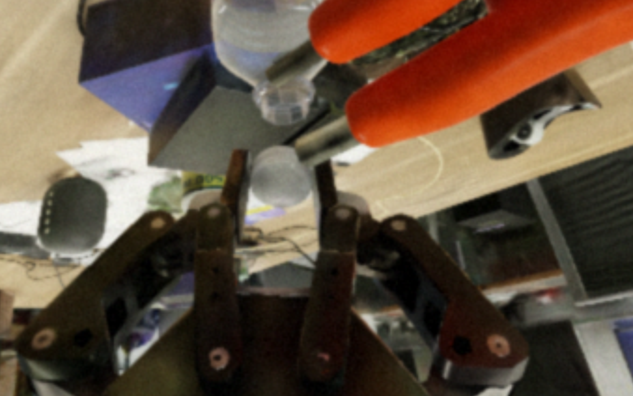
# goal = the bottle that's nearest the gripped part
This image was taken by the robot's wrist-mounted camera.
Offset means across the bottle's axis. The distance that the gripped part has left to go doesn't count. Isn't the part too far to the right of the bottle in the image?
No
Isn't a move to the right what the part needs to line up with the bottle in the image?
Yes
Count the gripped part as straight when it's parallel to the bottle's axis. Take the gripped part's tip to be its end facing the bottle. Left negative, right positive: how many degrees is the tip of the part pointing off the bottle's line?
4.8°
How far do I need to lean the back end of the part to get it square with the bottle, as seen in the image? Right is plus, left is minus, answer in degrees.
4.8°
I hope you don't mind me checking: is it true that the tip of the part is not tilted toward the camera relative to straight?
Yes
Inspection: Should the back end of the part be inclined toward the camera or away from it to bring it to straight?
The back end should be inclined 26.7° away from the camera.
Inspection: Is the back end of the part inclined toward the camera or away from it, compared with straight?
The back end is inclined 26.7° toward the camera.
